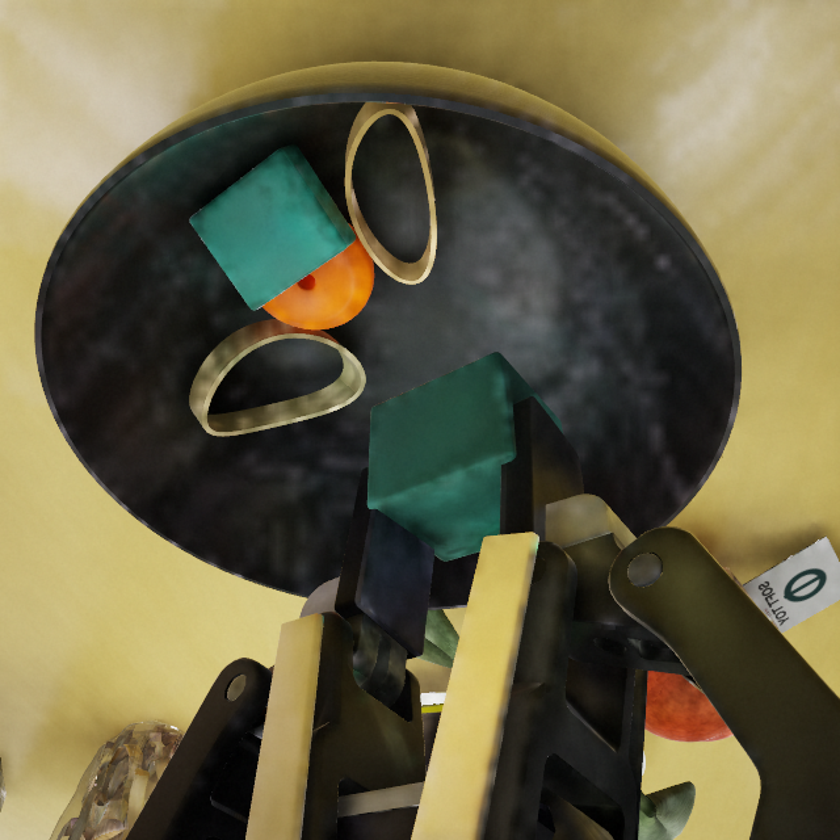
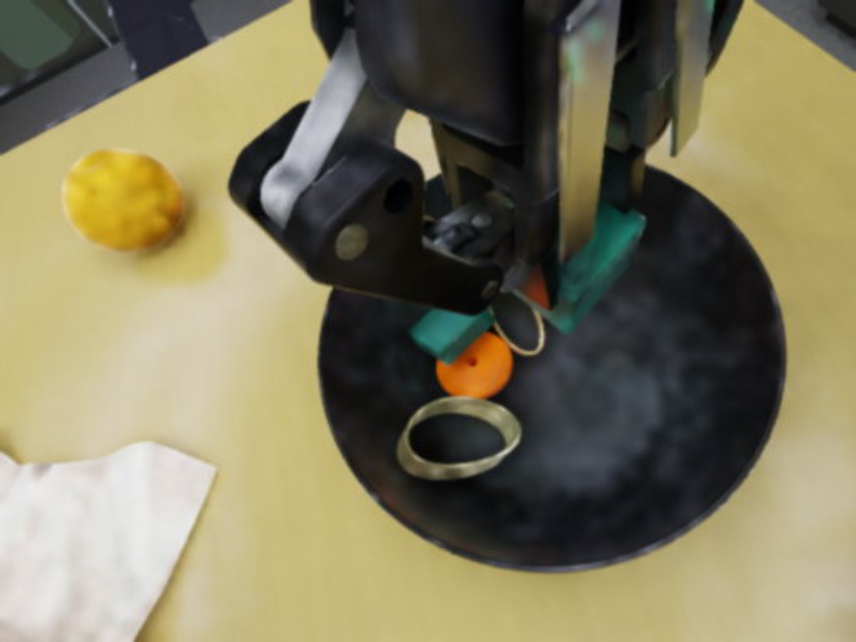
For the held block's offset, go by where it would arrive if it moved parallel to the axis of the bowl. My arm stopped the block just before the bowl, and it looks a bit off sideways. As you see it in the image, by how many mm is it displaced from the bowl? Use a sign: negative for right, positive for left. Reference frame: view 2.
-17 mm

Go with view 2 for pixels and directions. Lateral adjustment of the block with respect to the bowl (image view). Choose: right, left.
Left

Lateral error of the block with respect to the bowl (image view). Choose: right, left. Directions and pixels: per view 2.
Right

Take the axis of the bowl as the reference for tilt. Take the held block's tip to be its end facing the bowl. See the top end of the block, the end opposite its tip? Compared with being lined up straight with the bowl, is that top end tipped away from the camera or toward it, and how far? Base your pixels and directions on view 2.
Toward the camera, 7.5 degrees.

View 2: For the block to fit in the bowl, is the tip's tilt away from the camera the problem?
Yes

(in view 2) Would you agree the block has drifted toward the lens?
No

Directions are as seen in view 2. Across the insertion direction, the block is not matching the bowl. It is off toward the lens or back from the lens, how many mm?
Back from the lens, 16 mm.

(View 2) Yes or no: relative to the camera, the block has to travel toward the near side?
Yes

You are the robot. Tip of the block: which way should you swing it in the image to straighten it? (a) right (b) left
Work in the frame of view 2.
a

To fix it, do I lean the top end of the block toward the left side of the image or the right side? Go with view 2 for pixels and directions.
Left side

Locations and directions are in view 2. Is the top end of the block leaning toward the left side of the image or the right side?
Right side
